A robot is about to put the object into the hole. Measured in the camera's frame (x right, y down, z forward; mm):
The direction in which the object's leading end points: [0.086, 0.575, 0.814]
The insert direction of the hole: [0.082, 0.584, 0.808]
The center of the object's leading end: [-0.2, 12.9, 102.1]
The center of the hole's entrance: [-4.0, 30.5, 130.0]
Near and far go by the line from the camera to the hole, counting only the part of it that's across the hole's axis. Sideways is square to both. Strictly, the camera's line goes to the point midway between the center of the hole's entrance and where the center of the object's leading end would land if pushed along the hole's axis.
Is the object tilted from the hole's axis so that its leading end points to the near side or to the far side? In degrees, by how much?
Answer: 0.5° to the far side
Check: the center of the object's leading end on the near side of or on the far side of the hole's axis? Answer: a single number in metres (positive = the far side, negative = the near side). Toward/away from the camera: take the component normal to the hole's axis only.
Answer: -0.0034
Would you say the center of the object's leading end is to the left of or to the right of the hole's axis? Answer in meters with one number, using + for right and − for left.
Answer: 0.0058
